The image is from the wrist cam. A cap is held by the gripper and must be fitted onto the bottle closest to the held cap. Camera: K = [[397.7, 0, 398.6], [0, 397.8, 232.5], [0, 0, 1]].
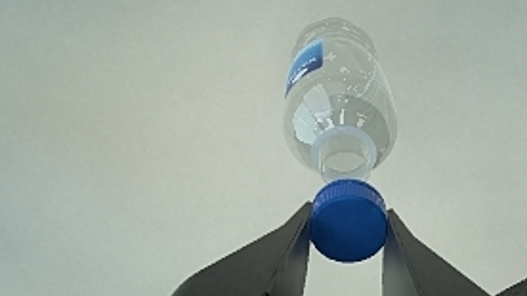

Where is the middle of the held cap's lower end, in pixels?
[349, 212]
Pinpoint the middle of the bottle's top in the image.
[345, 170]
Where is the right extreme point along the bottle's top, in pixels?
[371, 169]
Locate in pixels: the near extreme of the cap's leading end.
[346, 178]
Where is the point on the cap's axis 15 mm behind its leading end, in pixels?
[349, 232]
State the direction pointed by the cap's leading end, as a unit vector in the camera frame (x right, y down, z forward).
[-0.11, -0.53, 0.84]
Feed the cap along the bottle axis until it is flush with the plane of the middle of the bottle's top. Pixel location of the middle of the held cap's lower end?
[345, 166]
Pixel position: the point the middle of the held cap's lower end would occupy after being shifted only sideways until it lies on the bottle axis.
[349, 216]
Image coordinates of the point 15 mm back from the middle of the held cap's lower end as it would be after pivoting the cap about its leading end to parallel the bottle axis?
[351, 238]
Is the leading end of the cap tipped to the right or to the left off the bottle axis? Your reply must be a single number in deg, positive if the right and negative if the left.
2
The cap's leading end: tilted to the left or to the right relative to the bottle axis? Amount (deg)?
Right, 2 degrees
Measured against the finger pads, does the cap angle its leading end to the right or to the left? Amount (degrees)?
Left, 2 degrees
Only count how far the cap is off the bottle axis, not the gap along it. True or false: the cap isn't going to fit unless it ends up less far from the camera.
False
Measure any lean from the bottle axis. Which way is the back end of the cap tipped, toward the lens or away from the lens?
Toward the lens
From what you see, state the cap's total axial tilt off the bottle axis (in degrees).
13 degrees
